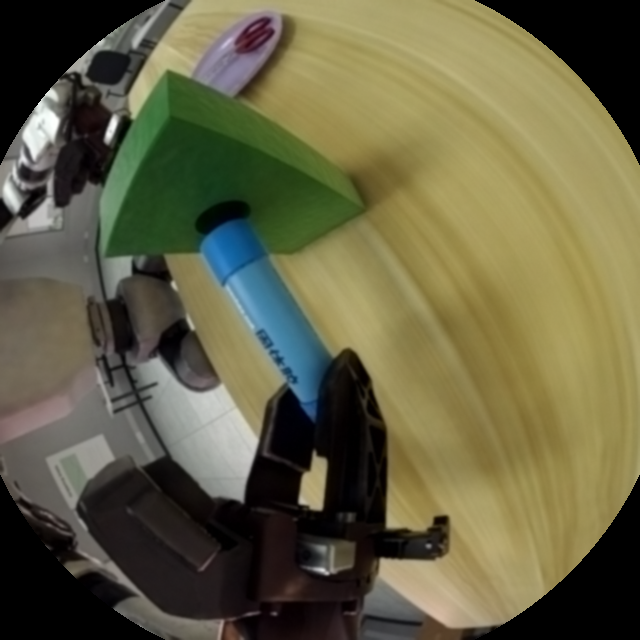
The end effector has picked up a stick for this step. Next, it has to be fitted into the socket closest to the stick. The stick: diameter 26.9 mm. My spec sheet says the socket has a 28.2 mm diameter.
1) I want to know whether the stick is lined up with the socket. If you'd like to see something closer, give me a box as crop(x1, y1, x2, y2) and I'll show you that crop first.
crop(100, 190, 460, 550)
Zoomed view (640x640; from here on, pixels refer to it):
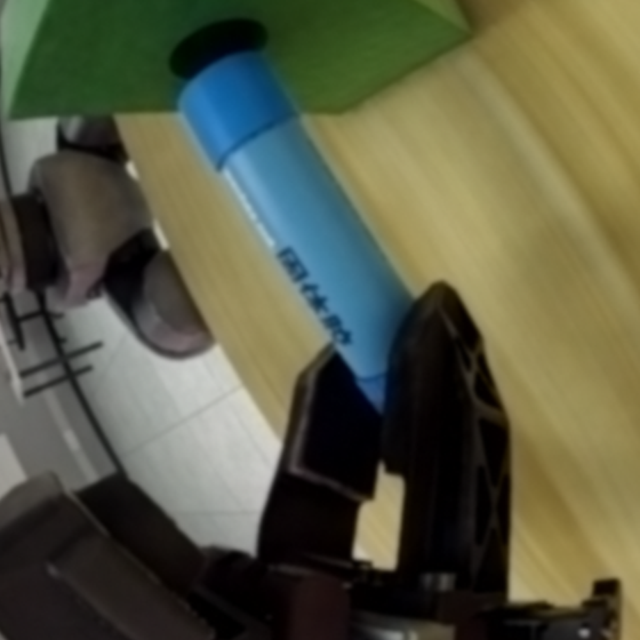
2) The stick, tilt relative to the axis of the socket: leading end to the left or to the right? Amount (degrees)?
Left, 11.8°
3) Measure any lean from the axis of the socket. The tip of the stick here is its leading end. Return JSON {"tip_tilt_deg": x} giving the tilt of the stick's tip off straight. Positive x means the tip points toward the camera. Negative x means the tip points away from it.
{"tip_tilt_deg": 3.3}
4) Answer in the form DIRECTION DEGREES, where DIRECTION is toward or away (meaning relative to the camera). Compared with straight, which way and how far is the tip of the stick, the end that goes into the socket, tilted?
toward 3.3
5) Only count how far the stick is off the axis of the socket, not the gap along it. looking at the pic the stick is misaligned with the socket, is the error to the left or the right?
to the left
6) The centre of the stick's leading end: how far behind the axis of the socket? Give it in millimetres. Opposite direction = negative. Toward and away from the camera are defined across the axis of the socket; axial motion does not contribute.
3.4
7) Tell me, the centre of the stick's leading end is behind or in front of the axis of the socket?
Behind
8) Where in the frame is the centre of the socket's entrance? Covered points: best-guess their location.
(218, 51)
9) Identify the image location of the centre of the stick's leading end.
(221, 82)
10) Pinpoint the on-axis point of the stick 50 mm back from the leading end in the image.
(320, 241)
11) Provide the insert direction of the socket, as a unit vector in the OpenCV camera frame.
[-0.37, -0.93, 0.01]
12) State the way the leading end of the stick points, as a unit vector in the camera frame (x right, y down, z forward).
[-0.54, -0.84, -0.10]
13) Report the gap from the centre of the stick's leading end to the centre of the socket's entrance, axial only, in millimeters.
7.5 mm
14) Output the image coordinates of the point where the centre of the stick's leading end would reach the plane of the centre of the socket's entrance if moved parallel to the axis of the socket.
(214, 59)
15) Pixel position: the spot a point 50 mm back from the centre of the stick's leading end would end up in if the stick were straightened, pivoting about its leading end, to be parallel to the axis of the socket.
(283, 260)
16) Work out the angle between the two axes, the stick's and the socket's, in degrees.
12.3°
